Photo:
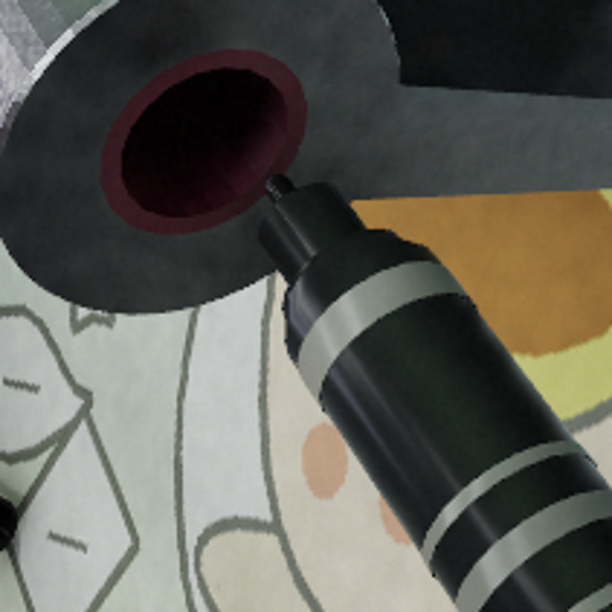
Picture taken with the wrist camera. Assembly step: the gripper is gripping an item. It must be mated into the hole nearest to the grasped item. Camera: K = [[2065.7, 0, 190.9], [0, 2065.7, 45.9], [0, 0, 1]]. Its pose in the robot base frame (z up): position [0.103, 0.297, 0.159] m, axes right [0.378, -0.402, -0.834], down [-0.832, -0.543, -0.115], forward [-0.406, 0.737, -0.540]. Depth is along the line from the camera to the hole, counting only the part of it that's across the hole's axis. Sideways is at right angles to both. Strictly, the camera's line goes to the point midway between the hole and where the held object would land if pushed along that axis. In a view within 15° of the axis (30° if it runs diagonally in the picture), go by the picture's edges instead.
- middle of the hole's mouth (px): (205, 144)
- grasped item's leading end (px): (272, 178)
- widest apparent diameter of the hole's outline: 182 px
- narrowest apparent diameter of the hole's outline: 128 px
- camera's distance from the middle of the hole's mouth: 15.1 cm
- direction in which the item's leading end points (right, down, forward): [-0.46, -0.64, 0.62]
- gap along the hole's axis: 2.7 mm
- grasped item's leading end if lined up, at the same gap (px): (220, 166)
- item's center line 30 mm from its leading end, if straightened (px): (478, 461)
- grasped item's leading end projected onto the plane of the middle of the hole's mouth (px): (256, 156)
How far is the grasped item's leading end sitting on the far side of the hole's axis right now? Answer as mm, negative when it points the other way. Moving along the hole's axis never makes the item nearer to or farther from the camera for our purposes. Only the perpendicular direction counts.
4.2
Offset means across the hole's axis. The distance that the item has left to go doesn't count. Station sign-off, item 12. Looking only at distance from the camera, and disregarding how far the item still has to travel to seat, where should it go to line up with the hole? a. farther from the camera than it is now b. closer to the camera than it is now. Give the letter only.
b
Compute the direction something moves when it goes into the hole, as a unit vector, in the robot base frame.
[0.00, 1.00, 0.00]
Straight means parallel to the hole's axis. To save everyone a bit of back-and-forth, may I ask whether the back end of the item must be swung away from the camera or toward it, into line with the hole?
Toward
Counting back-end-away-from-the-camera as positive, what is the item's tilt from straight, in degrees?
9 degrees
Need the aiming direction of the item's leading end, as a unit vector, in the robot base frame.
[0.11, 0.99, 0.12]
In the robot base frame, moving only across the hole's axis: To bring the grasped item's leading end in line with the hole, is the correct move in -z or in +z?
+z
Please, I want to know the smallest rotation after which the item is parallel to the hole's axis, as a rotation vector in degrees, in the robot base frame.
[-7, 0, 6]
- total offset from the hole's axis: 4.9 mm
